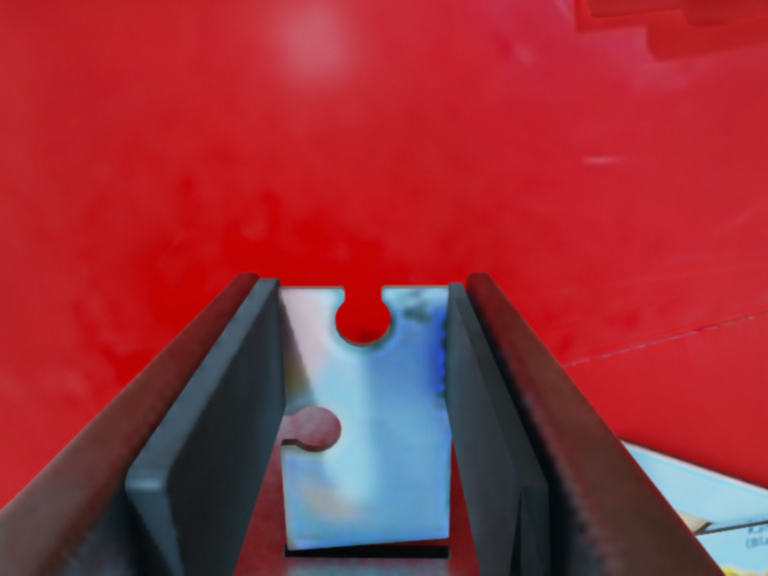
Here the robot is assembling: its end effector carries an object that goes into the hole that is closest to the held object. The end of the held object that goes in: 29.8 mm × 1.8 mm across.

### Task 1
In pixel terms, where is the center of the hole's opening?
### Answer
(366, 551)
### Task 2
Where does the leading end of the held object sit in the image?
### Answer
(367, 543)
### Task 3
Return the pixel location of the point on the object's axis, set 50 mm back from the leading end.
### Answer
(368, 287)
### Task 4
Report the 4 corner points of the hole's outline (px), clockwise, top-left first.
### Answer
(284, 544), (448, 545), (451, 558), (280, 557)
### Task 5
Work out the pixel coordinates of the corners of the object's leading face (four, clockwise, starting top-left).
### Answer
(288, 542), (443, 537), (445, 544), (287, 550)
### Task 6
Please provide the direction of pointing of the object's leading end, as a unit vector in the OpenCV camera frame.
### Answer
[-0.01, 0.95, 0.30]
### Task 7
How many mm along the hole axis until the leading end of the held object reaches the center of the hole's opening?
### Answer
2 mm
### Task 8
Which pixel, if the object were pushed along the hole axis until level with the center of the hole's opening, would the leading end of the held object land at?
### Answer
(367, 553)
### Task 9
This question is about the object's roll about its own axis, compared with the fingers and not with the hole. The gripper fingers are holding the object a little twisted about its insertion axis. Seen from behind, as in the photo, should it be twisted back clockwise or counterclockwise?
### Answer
Clockwise
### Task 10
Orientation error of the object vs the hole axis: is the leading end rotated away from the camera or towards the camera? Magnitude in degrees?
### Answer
Away, 7°
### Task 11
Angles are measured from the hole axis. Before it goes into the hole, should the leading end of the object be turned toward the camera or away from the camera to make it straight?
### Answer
toward
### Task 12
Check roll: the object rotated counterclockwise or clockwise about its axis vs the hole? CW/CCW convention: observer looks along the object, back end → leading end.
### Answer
Counterclockwise
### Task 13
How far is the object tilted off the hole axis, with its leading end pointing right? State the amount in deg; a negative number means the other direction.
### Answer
0
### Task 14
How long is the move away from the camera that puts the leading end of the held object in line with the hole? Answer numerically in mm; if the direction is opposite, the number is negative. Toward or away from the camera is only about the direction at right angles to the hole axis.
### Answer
0
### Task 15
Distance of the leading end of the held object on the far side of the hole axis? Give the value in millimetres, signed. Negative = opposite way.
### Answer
0
